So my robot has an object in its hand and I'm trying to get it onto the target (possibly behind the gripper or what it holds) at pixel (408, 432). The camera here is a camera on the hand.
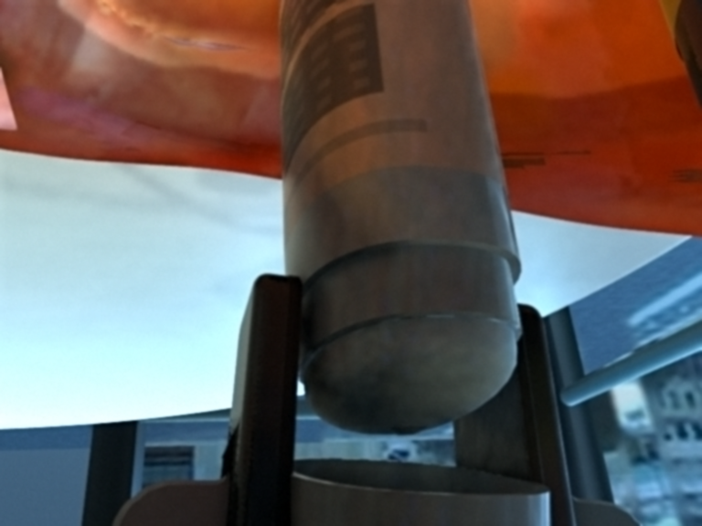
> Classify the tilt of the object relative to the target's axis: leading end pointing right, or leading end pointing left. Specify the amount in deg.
Right, 8°
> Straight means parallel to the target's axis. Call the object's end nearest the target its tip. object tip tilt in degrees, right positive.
8
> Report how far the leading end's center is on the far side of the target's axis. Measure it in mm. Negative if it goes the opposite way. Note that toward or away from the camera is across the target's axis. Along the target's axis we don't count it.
-2.4
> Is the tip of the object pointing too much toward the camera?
Yes
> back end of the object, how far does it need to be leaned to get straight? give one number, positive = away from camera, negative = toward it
-10°
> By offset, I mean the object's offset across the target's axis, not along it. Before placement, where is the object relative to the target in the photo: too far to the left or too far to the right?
It's too far to the left.
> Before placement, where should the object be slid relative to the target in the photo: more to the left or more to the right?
It should be slid more to the right.
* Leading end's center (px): x=398, y=472
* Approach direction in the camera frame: [-0.07, -0.91, 0.42]
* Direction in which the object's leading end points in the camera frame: [0.05, -0.97, 0.24]
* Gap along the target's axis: 5.4 mm
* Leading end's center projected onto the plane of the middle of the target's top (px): x=394, y=430
